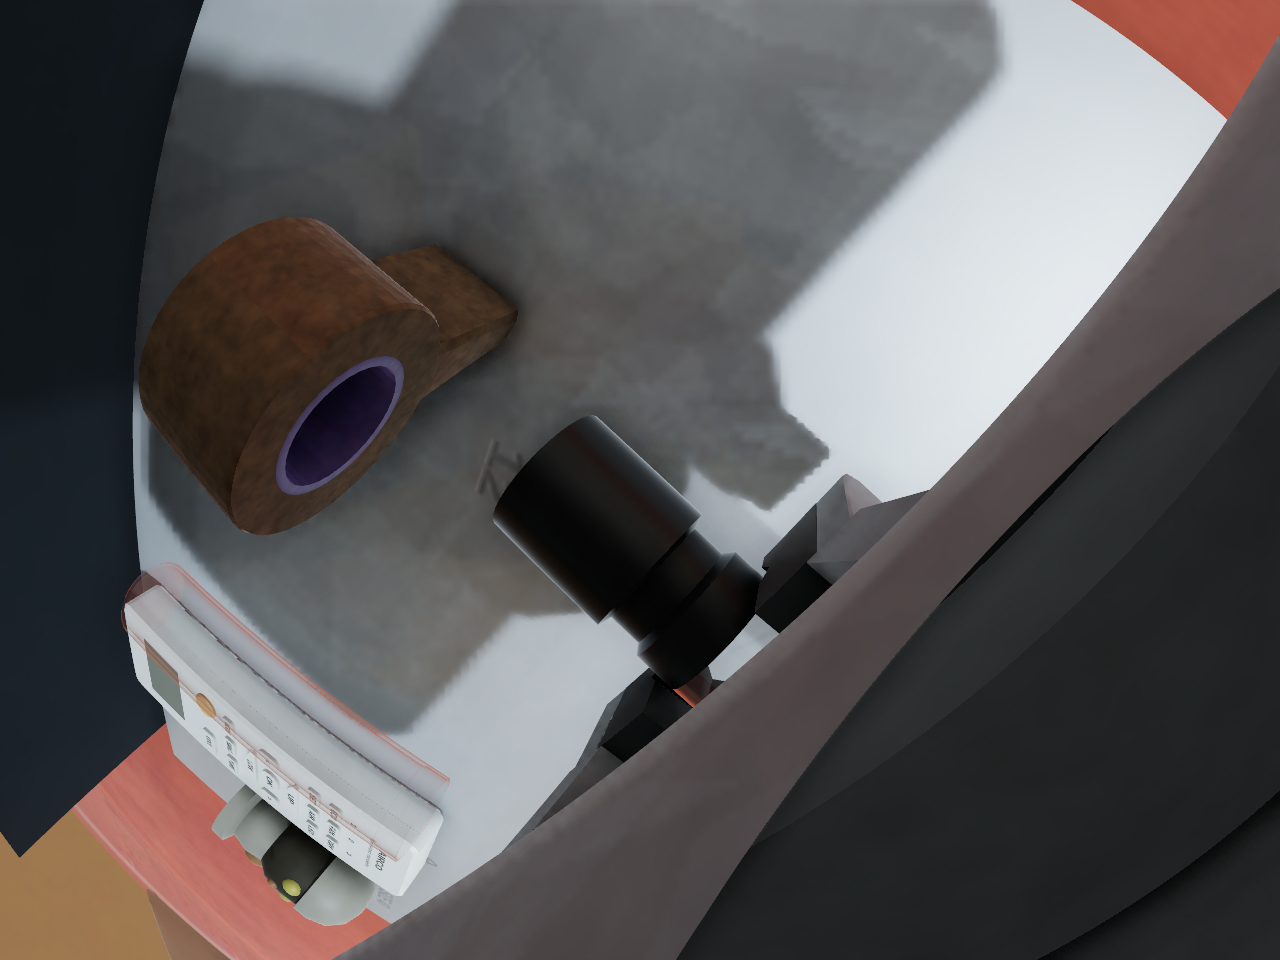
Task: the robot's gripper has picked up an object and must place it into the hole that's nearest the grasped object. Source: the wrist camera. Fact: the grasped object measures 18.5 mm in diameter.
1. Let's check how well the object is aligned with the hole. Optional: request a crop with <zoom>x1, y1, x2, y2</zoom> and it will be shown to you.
<zoom>180, 230, 790, 840</zoom>
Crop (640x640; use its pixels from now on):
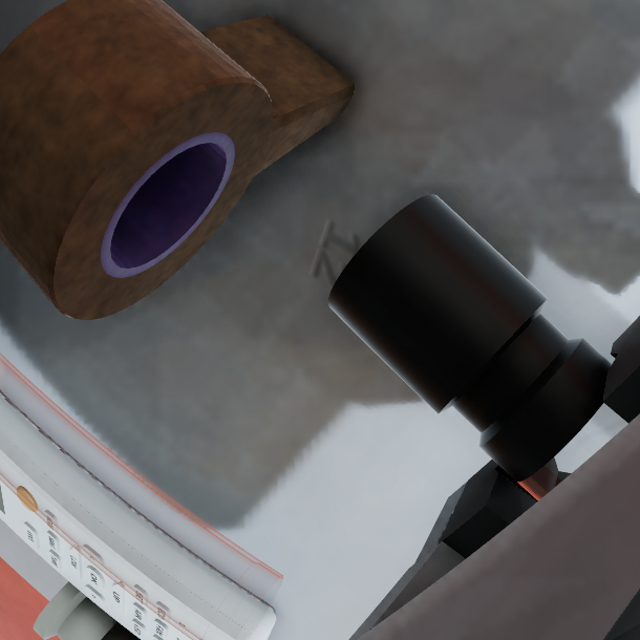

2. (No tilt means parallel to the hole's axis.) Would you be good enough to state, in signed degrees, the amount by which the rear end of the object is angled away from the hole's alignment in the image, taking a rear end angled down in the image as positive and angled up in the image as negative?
+4.1°

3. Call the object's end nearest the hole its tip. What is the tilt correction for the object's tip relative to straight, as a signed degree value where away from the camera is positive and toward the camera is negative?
-5.7°

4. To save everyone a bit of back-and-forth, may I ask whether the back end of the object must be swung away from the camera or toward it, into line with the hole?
Away

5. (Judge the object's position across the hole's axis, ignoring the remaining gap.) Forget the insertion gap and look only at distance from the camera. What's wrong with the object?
Too far from the camera.

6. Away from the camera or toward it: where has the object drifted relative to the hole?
Away from it

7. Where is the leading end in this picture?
[384, 252]

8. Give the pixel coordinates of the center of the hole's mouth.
[170, 207]

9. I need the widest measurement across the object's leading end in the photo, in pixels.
153 px

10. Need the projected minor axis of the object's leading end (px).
37 px

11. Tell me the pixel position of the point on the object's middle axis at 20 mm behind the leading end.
[506, 368]

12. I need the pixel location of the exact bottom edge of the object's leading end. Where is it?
[330, 307]

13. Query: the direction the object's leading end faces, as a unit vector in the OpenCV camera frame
[-0.73, -0.68, 0.12]

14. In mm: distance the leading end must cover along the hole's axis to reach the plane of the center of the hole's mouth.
24 mm

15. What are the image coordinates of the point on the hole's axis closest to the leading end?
[309, 335]

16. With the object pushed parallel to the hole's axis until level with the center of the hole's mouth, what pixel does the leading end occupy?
[246, 133]
